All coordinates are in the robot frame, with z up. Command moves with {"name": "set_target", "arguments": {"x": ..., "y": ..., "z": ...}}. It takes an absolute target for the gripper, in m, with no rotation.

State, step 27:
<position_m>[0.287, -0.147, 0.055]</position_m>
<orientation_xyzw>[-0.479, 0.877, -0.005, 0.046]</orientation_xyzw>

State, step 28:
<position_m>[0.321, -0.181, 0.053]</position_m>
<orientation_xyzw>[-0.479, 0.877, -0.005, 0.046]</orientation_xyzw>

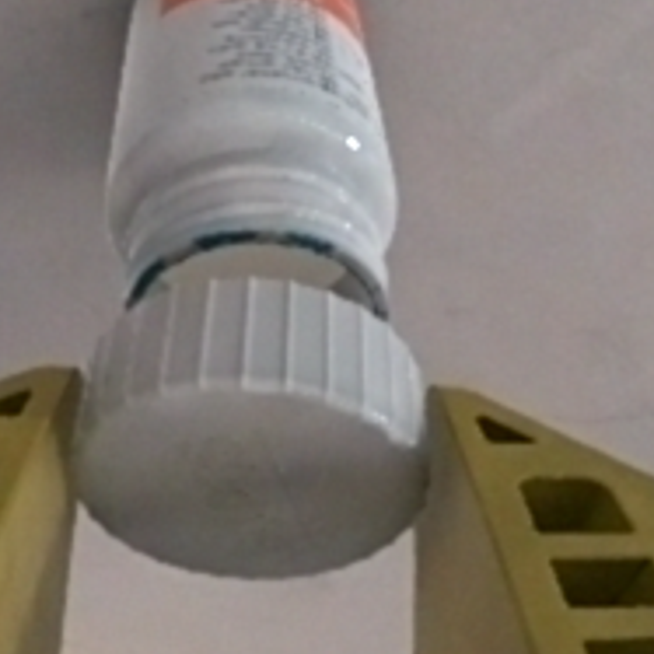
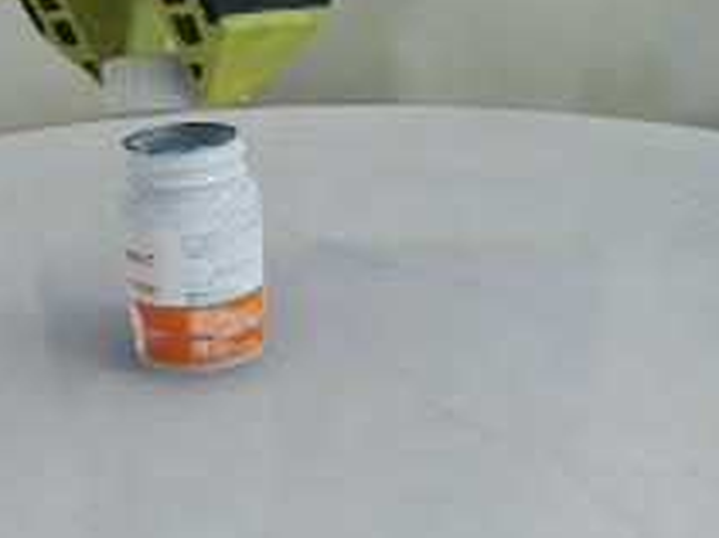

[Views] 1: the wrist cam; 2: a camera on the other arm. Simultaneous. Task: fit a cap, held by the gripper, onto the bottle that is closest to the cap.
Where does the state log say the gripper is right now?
[0.321, -0.181, 0.053]
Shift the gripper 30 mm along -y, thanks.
{"name": "set_target", "arguments": {"x": 0.321, "y": -0.211, "z": 0.053}}
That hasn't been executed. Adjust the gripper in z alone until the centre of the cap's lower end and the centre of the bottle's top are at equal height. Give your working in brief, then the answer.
Now at [0.321, -0.181, 0.053]
Move by [0.000, 0.000, -0.012]
x: 0.321 + 0.000 = 0.321
y: -0.181 + 0.000 = -0.181
z: 0.053 - 0.012 = 0.041
So: {"name": "set_target", "arguments": {"x": 0.321, "y": -0.181, "z": 0.041}}
